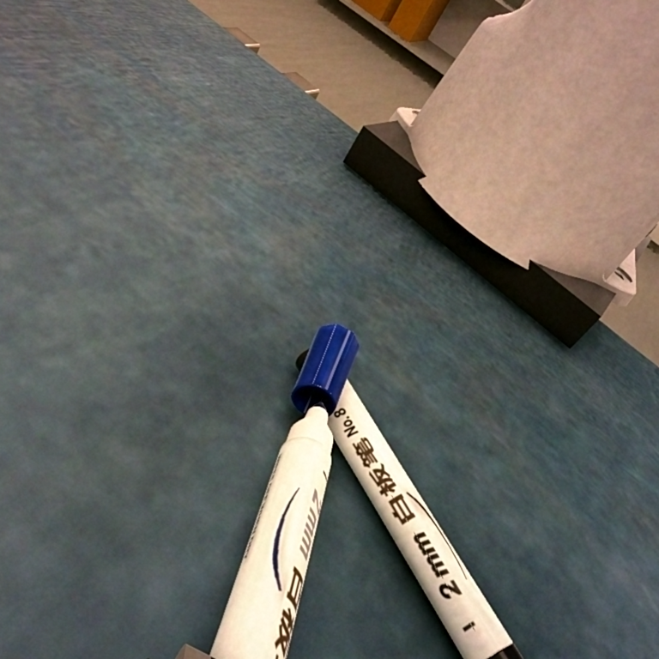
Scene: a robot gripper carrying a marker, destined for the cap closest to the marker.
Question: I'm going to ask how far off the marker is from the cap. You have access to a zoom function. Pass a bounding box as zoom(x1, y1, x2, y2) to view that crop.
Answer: zoom(260, 320, 410, 470)
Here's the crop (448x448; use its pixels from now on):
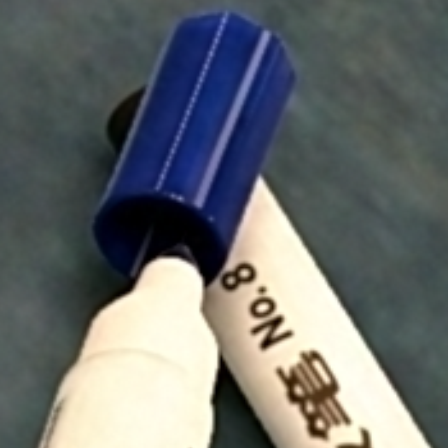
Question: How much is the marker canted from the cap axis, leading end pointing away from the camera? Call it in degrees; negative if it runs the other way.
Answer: 11
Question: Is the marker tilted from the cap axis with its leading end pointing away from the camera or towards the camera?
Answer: away
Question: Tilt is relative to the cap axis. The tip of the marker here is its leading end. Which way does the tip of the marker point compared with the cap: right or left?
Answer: Left
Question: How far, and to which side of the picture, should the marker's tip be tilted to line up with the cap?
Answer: 3° to the right
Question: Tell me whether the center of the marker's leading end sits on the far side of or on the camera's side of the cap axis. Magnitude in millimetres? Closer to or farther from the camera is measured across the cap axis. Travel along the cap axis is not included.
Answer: camera's side, 3 mm
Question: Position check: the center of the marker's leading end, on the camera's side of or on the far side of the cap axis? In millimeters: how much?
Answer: camera's side, 3 mm
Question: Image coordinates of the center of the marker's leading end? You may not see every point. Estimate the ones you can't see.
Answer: (180, 250)
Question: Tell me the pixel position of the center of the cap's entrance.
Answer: (159, 244)
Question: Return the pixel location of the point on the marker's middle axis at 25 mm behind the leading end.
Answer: (137, 402)
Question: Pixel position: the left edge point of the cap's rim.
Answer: (101, 221)
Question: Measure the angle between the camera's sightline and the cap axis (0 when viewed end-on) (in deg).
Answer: 47°
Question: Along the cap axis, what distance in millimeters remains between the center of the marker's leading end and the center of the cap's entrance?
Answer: 3 mm
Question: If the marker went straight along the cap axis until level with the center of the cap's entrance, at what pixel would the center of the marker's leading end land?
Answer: (187, 234)
